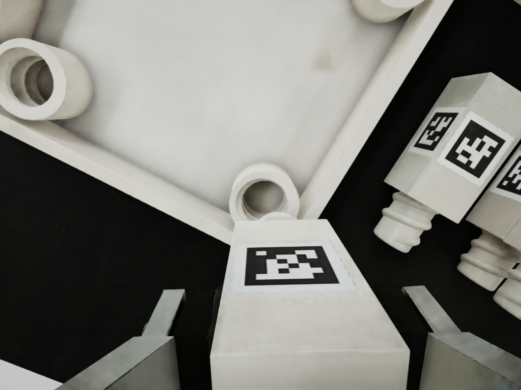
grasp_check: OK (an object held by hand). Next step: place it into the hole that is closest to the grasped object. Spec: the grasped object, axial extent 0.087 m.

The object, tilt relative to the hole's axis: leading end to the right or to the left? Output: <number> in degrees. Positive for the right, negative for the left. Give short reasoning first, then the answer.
Leading end at (277, 234)
50 mm back along its center line: (288, 302)
If it were straight, that would be at (289, 302)
The difference has a component of 1.5 px to the left
At about 3.77 px/mm, that's 1.5 / 3.77 = 0.4 mm
Its back end leans asin(0.4 / 50) = 0° that way
=> 0
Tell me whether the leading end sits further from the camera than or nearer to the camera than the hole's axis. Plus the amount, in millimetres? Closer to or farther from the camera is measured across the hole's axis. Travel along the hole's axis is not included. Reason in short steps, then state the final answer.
Leading end at (277, 234), hole at (262, 203)
Gap along the axis ≈ 18.9 mm
Pushed straight in, it lands at (274, 219)
Its miss has a component of 17.8 px further from the camera
Scale that way ≈ 2.08 px/mm
Offset = 17.8 / 2.08 = 8.6 mm
=> further, 8.6 mm
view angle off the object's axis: 21°
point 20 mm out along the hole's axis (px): (263, 217)
